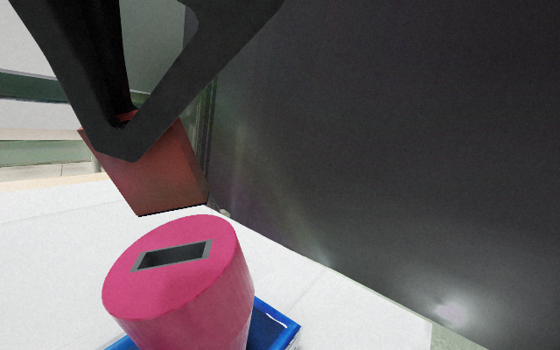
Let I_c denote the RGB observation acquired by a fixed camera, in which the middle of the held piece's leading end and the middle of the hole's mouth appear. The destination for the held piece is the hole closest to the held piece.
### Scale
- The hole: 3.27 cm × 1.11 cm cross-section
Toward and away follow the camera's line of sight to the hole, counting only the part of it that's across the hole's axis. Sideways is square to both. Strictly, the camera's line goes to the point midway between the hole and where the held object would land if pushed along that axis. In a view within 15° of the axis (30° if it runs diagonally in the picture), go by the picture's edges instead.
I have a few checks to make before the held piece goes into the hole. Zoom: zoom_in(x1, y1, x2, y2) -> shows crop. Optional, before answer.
zoom_in(80, 50, 310, 280)
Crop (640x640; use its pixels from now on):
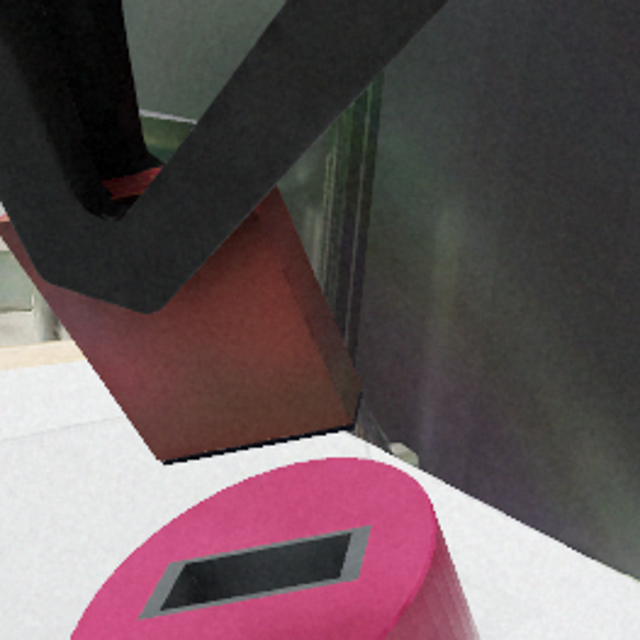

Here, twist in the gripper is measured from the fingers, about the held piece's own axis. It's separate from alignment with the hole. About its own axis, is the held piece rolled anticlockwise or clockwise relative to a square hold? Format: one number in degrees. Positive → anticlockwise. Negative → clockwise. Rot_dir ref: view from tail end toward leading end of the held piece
1.1
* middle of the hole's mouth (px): [259, 570]
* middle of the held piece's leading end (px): [266, 428]
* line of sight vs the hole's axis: 53.3°

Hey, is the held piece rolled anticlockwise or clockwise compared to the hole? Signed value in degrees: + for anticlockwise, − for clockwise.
0.4
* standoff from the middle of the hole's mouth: 27.8 mm
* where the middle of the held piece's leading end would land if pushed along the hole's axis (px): [324, 549]

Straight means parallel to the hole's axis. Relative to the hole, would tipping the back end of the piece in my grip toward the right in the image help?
Yes

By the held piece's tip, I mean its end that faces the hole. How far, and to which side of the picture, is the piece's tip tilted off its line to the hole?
2.8° to the right

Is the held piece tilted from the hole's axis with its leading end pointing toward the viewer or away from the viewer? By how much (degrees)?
5.1° away

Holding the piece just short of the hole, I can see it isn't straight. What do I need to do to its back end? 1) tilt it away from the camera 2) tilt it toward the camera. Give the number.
1
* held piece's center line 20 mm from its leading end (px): [211, 328]
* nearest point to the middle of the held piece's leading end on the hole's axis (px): [192, 450]
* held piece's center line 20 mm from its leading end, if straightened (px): [215, 322]
